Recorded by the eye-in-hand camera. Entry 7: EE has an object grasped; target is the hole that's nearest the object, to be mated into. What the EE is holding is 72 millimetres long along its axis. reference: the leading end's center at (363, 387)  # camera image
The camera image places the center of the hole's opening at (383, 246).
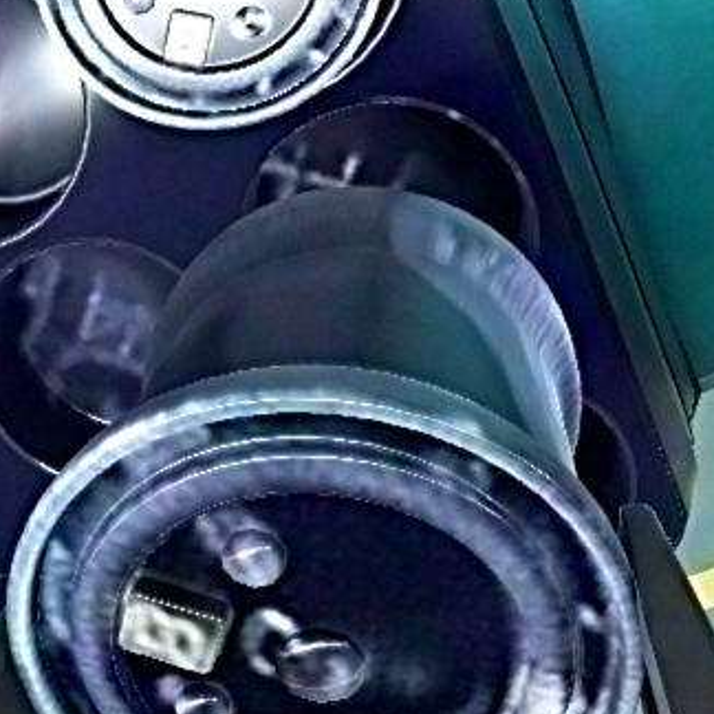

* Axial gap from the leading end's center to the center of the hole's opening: 87.1 mm
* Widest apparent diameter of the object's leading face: 417 px
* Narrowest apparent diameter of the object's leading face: 371 px
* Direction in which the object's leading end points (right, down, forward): [0.08, -0.50, 0.86]
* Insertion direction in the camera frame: [0.07, -0.50, 0.86]
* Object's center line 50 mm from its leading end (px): (335, 565)
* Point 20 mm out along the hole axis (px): (379, 275)
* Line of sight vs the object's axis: 27°

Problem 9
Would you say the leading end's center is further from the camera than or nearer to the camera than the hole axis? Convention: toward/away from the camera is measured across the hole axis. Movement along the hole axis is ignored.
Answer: Nearer
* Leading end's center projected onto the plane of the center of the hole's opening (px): (383, 225)
